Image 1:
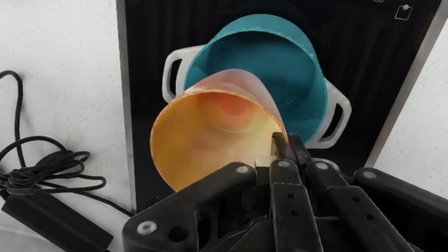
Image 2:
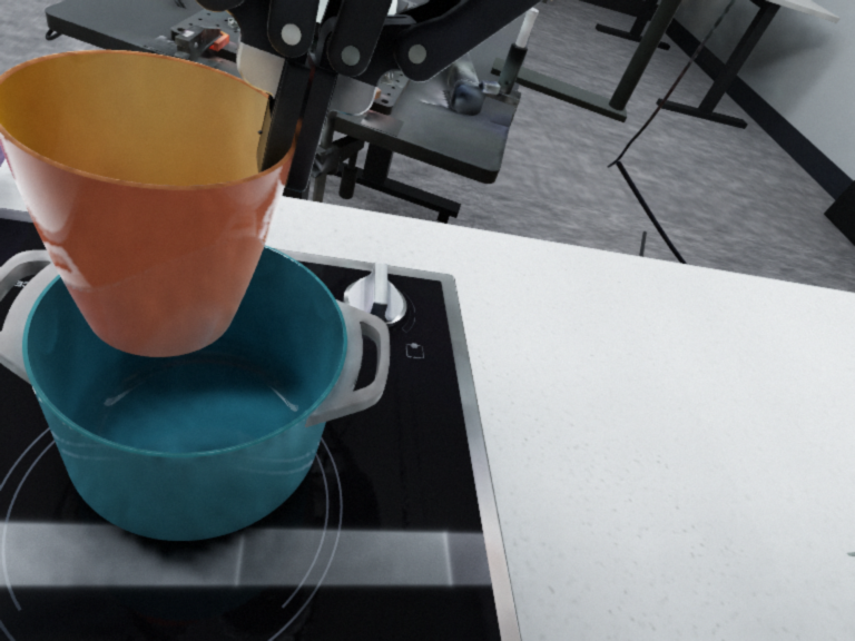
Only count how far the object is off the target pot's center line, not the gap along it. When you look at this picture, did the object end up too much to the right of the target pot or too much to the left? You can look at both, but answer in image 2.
left
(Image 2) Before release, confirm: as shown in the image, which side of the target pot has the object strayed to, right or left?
Left
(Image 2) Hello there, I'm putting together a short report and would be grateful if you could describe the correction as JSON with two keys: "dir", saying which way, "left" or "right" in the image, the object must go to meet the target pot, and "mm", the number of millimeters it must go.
{"dir": "right", "mm": 12.6}
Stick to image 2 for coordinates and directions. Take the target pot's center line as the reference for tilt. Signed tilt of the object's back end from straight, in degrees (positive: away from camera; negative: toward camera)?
+2°
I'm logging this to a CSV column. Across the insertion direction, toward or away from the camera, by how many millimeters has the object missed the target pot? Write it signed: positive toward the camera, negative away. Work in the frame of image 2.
-5.0
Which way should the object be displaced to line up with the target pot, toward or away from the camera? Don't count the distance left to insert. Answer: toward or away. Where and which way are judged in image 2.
toward
